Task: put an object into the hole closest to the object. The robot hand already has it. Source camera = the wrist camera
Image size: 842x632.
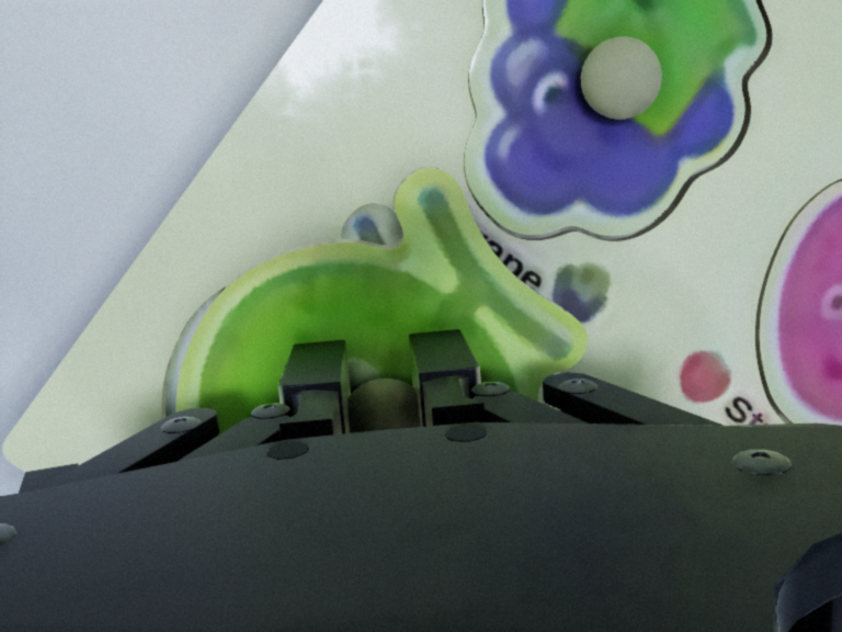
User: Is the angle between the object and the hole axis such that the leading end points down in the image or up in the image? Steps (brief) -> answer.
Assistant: Leading end at (383, 378)
10 mm back along its center line: (384, 398)
If it were straight, that would be at (385, 396)
The difference has a component of 1.8 px down in the image
At about 7.02 px/mm, that's 1.8 / 7.02 = 0.3 mm
Its rear end leans asin(0.3 / 10) = 2° that way, so its leading end points up in the image
So: Up
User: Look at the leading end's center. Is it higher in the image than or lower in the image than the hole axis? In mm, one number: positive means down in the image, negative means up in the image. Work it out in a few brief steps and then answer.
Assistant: Leading end at (383, 378), hole at (337, 387)
Gap along the axis ≈ 24.9 mm
Pushed straight in, it lands at (378, 344)
Its miss has a component of 42.6 px up in the image
Scale that way ≈ 5.57 px/mm
Offset = 42.6 / 5.57 = 7.6 mm
So: -7.6
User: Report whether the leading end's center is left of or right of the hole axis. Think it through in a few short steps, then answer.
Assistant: Leading end at (383, 378), hole at (337, 387)
Gap along the axis ≈ 24.9 mm
Pushed straight in, it lands at (378, 344)
Its miss has a component of 41.4 px right
Scale that way ≈ 5.72 px/mm
Offset = 41.4 / 5.72 = 7.2 mm
So: Right
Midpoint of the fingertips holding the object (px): (383, 393)
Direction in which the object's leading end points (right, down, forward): [-0.06, -0.20, 0.98]
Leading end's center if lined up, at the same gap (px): (335, 429)
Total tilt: 2°
